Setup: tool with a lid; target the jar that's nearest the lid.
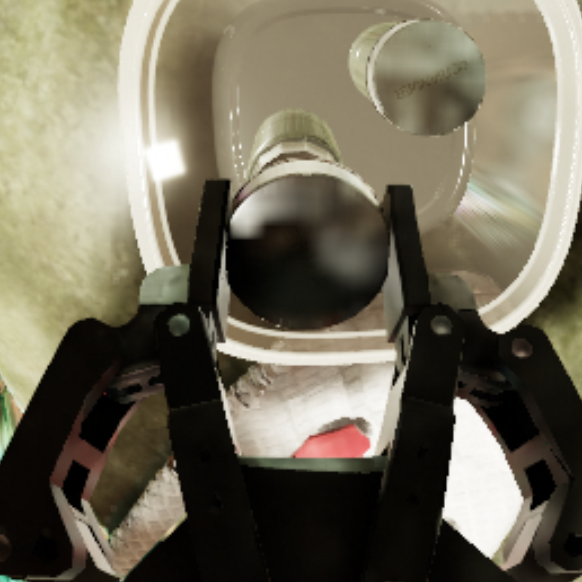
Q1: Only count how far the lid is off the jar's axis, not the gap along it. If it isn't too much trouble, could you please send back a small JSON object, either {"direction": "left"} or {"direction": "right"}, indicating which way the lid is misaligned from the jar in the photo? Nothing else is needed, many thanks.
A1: {"direction": "right"}

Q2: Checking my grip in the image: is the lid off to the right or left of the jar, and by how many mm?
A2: Right, 1.5 mm

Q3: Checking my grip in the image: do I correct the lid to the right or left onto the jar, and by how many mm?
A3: Left, 1.5 mm

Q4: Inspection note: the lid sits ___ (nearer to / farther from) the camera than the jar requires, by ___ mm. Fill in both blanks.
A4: Nearer to, 6.5 mm

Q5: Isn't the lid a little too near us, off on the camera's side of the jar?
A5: Yes

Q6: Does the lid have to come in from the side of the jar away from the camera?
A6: No
